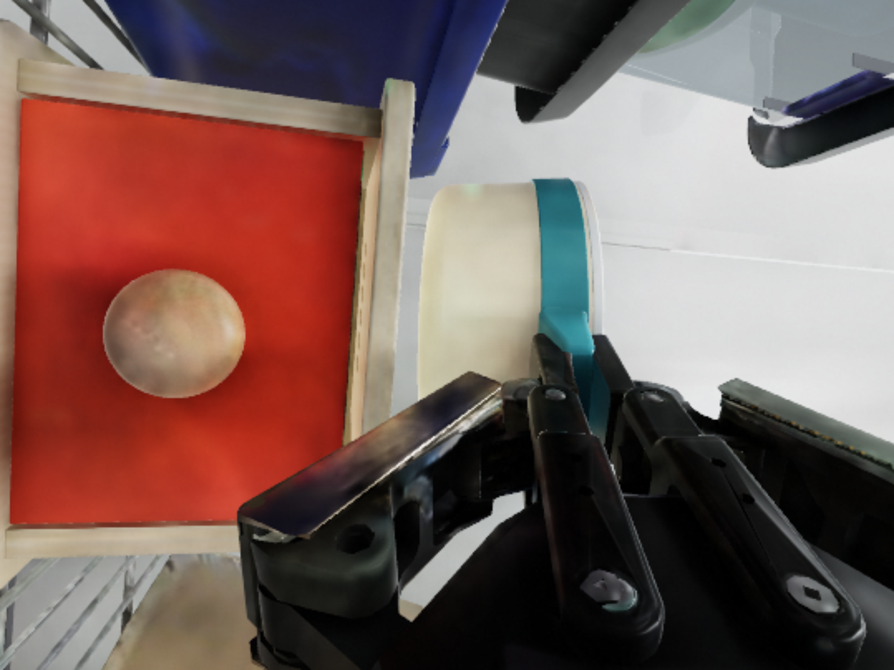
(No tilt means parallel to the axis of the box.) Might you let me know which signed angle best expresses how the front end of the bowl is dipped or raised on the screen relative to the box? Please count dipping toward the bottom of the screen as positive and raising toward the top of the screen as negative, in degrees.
+2°
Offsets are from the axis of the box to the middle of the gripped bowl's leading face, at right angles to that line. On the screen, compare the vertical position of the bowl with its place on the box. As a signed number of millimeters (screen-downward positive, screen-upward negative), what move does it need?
-3.4 mm
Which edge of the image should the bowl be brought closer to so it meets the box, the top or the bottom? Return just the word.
top
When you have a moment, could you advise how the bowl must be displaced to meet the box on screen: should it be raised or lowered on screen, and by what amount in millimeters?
Raised, 3.4 mm
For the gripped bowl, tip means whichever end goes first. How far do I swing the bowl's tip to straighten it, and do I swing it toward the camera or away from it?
14°, toward the camera
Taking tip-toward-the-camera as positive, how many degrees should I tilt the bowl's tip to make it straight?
14 degrees
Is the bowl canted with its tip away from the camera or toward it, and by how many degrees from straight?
Tip away from the camera, 14°
